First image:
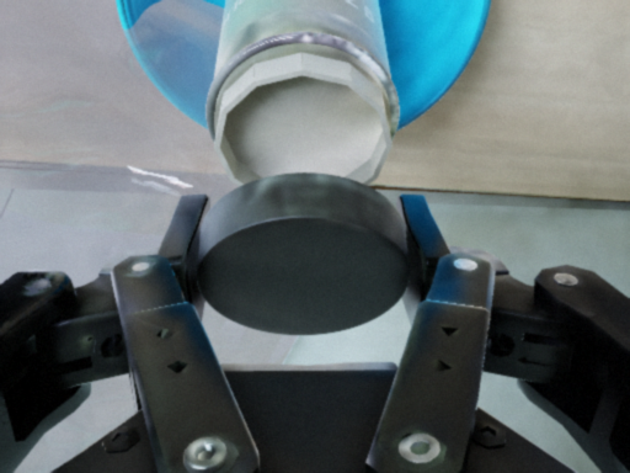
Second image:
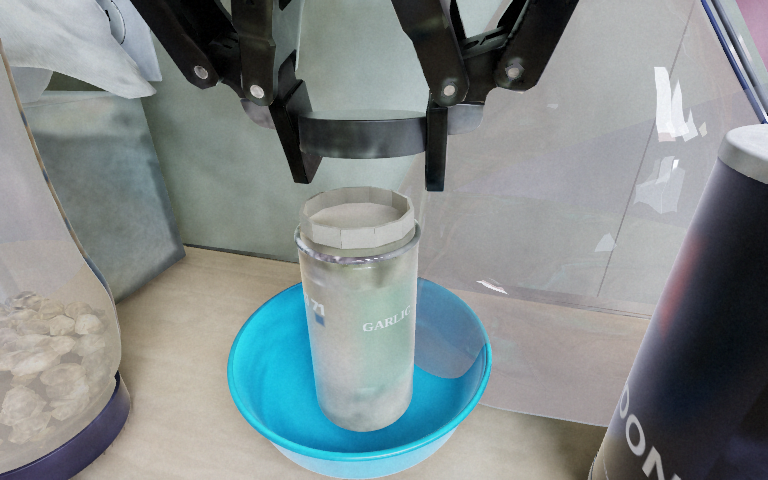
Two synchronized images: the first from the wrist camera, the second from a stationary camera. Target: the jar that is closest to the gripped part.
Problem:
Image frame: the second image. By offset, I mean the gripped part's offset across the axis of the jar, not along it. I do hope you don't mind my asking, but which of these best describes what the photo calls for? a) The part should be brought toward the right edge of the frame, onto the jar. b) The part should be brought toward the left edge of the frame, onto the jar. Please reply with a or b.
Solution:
b
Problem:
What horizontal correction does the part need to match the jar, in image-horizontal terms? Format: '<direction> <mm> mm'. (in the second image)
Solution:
left 3.9 mm
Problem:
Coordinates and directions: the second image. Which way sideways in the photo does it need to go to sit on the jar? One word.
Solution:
left
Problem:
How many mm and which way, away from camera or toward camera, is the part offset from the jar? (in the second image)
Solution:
13.7 mm away from the camera.
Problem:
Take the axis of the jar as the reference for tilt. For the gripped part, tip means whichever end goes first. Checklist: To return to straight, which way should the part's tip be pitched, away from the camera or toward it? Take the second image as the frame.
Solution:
The tip should be pitched 4° away from the camera.
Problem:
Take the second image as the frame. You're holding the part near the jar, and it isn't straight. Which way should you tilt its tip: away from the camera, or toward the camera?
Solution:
away
